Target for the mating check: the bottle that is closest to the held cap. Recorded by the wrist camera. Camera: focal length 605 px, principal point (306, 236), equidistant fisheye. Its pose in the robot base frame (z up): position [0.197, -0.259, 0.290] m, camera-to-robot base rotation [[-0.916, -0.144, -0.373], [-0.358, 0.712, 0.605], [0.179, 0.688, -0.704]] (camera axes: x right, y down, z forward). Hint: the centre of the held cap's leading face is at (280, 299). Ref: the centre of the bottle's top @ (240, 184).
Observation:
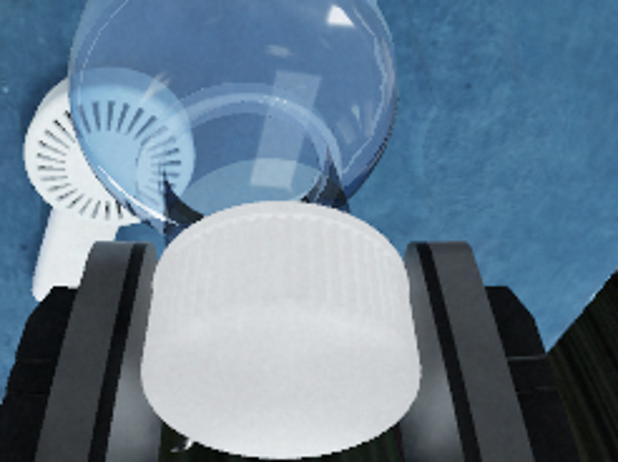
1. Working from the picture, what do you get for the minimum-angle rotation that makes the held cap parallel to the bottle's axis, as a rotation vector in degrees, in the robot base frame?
[2, -9, 0]
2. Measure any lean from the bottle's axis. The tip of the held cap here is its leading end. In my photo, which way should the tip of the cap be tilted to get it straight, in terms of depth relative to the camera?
Toward the camera
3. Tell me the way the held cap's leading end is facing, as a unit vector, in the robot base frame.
[-0.15, -0.03, -0.99]
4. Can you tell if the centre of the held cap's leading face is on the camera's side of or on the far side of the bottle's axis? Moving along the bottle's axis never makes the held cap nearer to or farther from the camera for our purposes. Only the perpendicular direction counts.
far side
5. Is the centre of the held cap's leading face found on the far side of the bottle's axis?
yes
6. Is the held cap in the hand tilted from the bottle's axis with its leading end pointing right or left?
right
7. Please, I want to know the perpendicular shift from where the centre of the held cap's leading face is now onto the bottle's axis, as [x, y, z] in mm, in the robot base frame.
[2.8, 0.5, 0.0]
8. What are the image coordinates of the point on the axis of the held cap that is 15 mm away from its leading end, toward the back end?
(281, 401)
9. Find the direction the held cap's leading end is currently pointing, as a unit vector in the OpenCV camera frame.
[-0.03, -0.68, 0.73]
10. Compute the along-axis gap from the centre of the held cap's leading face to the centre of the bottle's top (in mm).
23 mm
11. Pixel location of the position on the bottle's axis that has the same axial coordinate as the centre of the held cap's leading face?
(258, 299)
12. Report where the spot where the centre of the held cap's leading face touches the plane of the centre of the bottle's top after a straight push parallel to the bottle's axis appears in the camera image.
(258, 185)
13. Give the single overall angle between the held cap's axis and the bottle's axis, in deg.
8.8°
